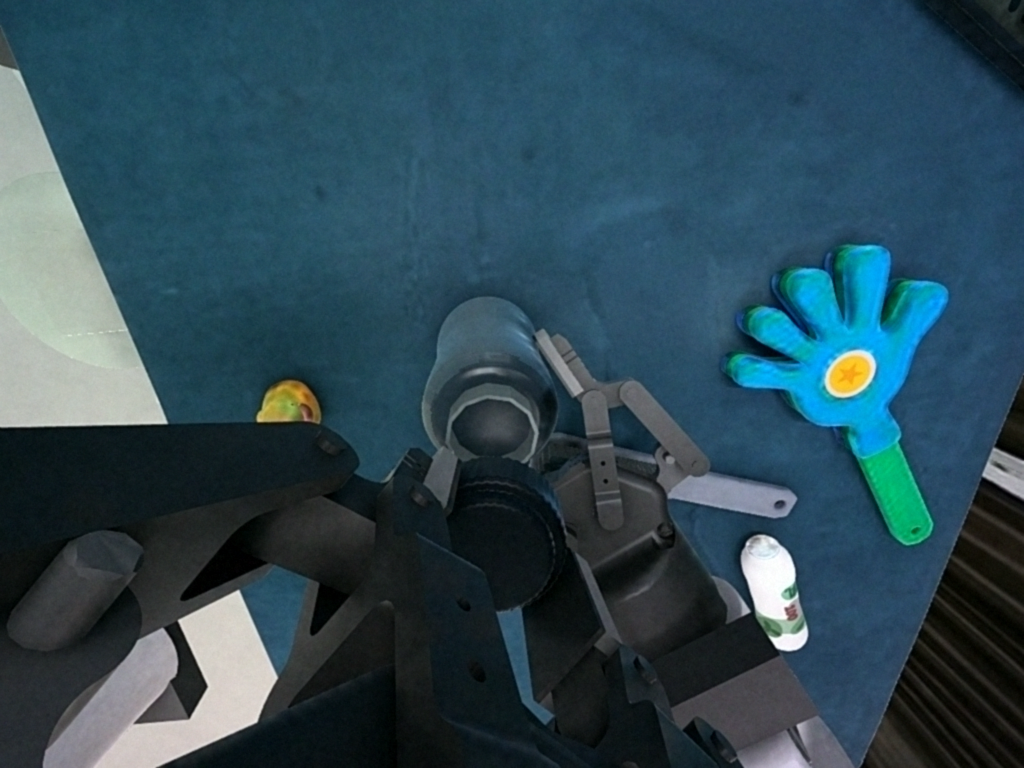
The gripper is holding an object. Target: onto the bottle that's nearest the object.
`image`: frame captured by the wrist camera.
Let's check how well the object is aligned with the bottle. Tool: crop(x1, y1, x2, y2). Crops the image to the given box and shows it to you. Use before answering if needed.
crop(370, 290, 690, 610)
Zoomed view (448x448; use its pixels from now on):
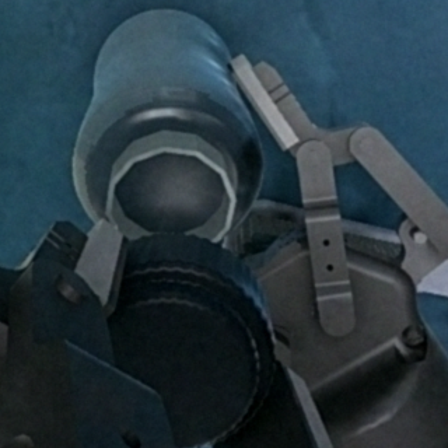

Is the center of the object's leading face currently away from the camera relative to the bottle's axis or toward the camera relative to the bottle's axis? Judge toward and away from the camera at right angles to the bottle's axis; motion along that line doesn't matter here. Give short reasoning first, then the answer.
Leading end at [172, 320], bottle at [170, 206]
Gap along the axis ≈ 40.9 mm
Pushed straight on, it lands at [170, 223]
Its miss has a component of 17.0 px away from the camera
Scale that way ≈ 3.17 px/mm
Offset = 17.0 / 3.17 = 5.4 mm
So: away

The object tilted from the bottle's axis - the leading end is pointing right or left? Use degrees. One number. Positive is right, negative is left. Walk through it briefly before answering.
Leading end at [172, 320]
20 mm back along its center line: [165, 377]
If it were straight, that would be at [174, 392]
The difference has a component of 8.7 px left
At about 5.41 px/mm, that's 8.7 / 5.41 = 1.6 mm
Its back end leans asin(1.6 / 20) = 5° that way, so its leading end points right
So: 5

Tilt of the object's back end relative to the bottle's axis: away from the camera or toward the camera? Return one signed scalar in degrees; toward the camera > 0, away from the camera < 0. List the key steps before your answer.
Leading end at [172, 320]
20 mm back along its center line: [165, 377]
If it were straight, that would be at [174, 392]
The difference has a component of 13.9 px toward the camera
At about 4.16 px/mm, that's 13.9 / 4.16 = 3.3 mm
Its back end leans asin(3.3 / 20) = 9° that way, so its leading end points away from the camera
So: 9
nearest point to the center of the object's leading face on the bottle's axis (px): [173, 300]
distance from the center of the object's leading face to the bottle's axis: 5.4 mm
